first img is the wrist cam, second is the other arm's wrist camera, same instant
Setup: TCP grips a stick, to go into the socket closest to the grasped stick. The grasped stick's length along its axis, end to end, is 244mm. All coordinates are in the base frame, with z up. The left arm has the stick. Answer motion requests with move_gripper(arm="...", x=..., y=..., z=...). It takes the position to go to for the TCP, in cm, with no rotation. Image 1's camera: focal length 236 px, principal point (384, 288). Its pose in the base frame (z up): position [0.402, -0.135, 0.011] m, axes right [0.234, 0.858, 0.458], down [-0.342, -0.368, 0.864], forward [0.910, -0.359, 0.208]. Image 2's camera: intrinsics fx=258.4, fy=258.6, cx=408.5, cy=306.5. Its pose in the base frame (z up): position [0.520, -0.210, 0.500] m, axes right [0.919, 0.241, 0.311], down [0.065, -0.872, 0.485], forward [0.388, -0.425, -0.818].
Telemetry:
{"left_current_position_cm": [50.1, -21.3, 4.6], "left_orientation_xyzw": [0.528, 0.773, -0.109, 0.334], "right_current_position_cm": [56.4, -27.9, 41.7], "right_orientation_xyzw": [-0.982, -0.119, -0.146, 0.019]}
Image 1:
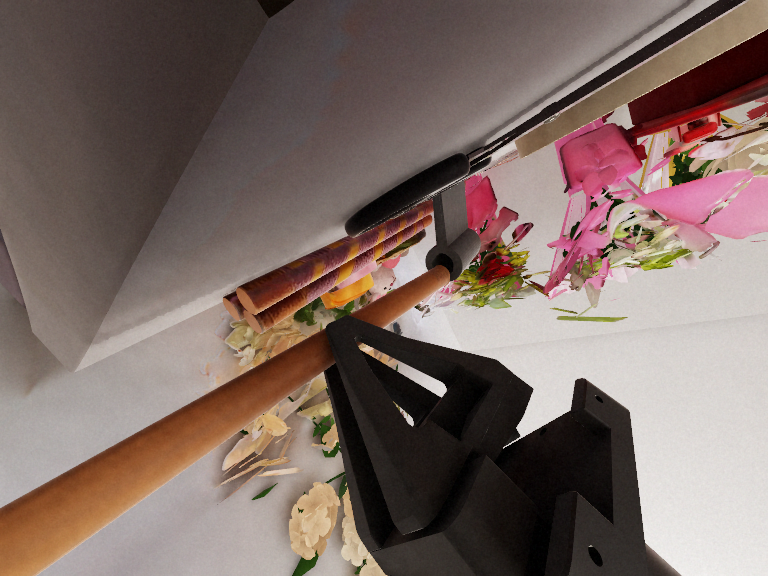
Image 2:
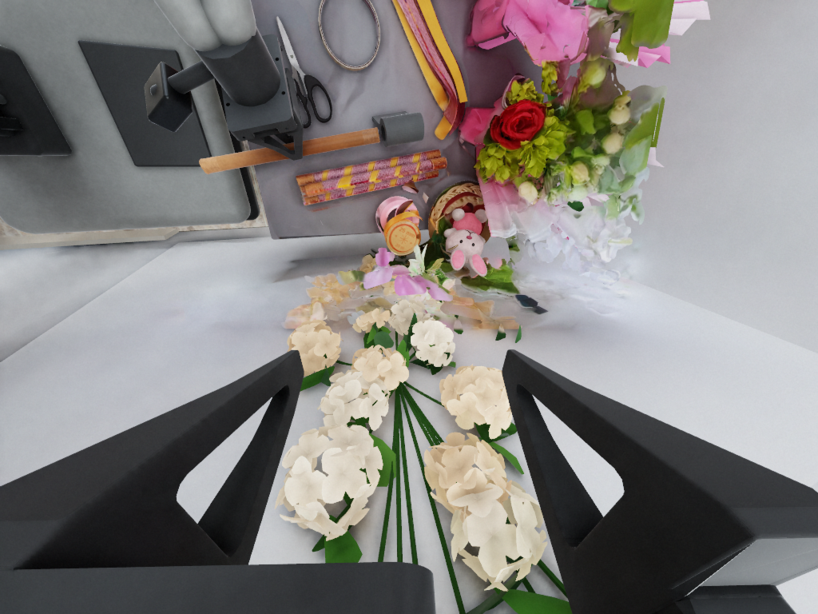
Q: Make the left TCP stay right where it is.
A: move_gripper(arm="left", x=50.1, y=-21.3, z=4.6)
